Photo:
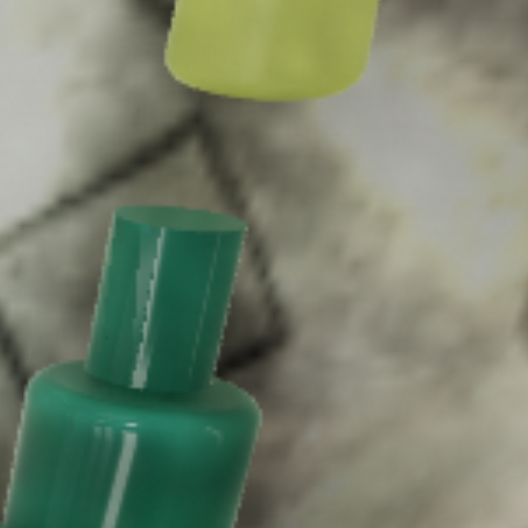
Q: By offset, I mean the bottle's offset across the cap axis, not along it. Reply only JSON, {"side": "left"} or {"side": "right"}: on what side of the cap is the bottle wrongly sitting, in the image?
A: {"side": "left"}

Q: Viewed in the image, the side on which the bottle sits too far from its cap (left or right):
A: Left

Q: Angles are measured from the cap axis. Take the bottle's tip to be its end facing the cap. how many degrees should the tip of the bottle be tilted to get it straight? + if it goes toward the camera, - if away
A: +9°
